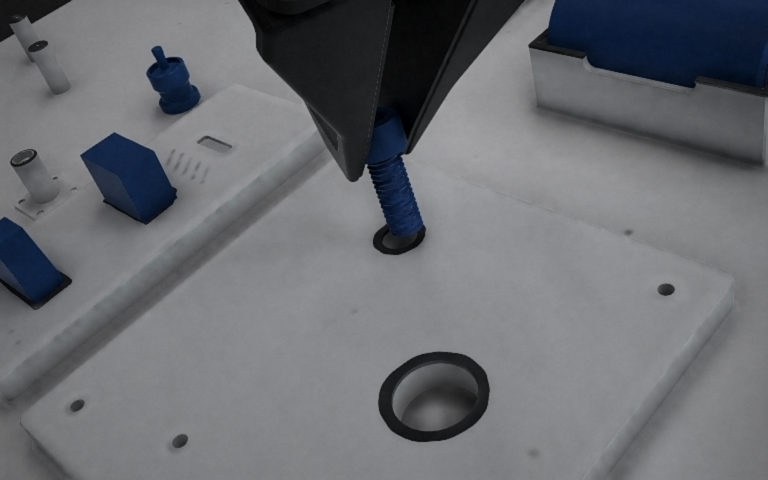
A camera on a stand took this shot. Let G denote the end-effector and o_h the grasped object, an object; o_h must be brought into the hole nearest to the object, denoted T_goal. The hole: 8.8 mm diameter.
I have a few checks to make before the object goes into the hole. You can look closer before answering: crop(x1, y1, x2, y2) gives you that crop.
crop(290, 90, 490, 290)
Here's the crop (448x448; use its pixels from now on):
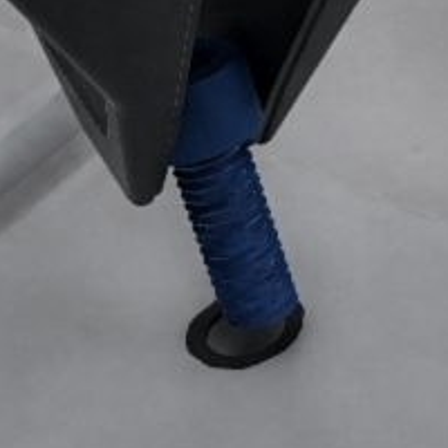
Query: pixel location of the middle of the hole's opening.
(245, 327)
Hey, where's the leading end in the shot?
(261, 309)
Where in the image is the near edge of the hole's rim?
(252, 353)
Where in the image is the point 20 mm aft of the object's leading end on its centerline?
(202, 140)
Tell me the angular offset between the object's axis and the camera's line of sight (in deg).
63°
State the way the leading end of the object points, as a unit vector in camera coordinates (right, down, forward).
[0.31, 0.83, 0.46]
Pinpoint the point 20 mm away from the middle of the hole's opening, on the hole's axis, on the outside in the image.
(199, 179)
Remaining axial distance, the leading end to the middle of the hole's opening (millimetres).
3.5 mm
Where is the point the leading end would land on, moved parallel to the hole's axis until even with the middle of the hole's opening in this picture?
(269, 334)
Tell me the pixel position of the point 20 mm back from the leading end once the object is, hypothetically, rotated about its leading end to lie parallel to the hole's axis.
(216, 157)
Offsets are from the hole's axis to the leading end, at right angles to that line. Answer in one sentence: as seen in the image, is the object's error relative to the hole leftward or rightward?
Its error is rightward.
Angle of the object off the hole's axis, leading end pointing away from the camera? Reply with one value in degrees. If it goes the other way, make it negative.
-12
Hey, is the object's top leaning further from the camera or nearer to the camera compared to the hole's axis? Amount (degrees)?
Further, 12°
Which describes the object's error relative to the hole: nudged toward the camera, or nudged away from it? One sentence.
It's nudged toward the camera.
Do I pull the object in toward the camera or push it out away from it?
Push it out away from the camera, 2.2 mm.
